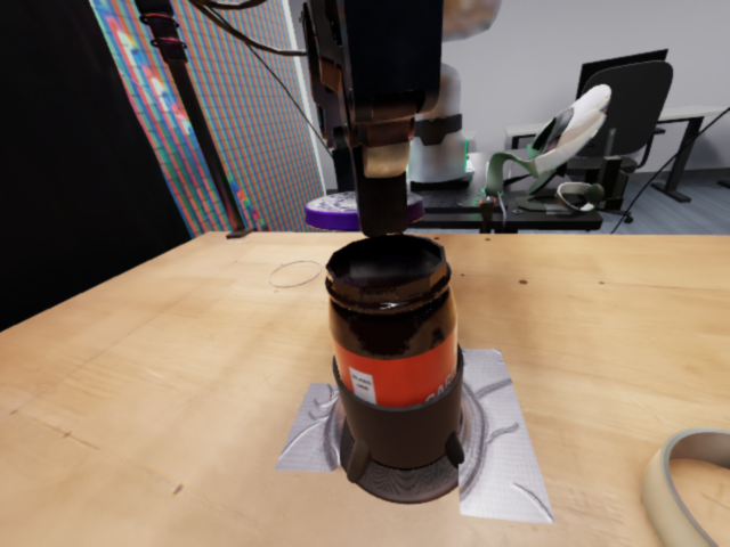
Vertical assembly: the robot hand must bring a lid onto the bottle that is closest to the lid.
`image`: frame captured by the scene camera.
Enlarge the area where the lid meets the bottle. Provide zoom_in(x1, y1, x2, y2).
zoom_in(250, 110, 510, 370)
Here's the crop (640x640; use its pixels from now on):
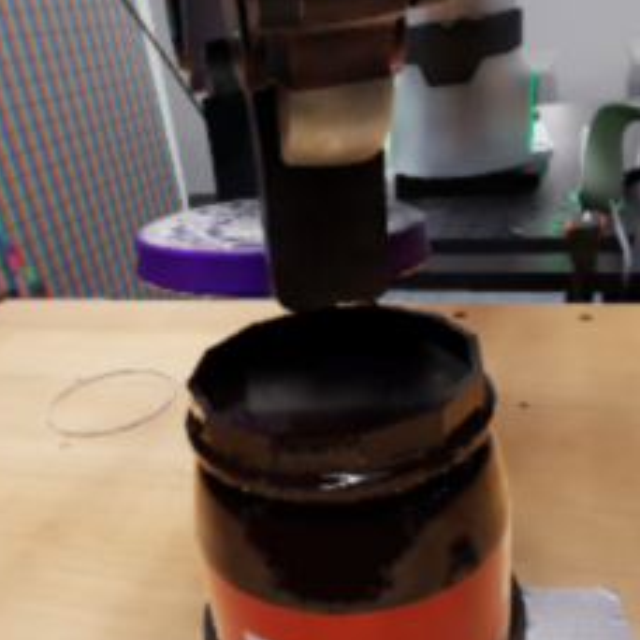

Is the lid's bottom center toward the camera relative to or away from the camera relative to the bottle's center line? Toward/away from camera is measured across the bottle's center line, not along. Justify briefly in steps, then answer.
Bottom at (282, 258), bottle at (332, 359)
Gap along the axis ≈ 13.8 mm
Pushed straight on, it lands at (290, 313)
Its miss has a component of 50.2 px away from the camera
Scale that way ≈ 1.8 px/mm
Offset = 50.2 / 1.8 = 27.9 mm
So: away

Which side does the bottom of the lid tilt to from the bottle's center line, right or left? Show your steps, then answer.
Bottom at (282, 258)
10 mm back along its center line: (279, 214)
If it were straight, that would be at (276, 215)
The difference has a component of 3.3 px right
At about 4.45 px/mm, that's 3.3 / 4.45 = 0.7 mm
Its top leans asin(0.7 / 10) = 4° that way, so its bottom points left
So: left

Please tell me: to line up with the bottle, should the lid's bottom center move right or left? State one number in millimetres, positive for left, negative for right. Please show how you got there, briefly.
Bottom at (282, 258), bottle at (332, 359)
Gap along the axis ≈ 13.8 mm
Pushed straight on, it lands at (290, 313)
Its miss has a component of 35.4 px left
Scale that way ≈ 4.49 px/mm
Offset = 35.4 / 4.49 = 7.9 mm
So: -7.9

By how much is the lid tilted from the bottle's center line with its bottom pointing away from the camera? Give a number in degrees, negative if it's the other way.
-5

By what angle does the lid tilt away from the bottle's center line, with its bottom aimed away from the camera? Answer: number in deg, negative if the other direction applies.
-5
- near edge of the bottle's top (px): (346, 437)
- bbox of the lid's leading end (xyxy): [136, 231, 431, 298]
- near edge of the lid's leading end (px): (284, 296)
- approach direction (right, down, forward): [0.13, 0.87, 0.48]
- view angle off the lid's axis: 78°
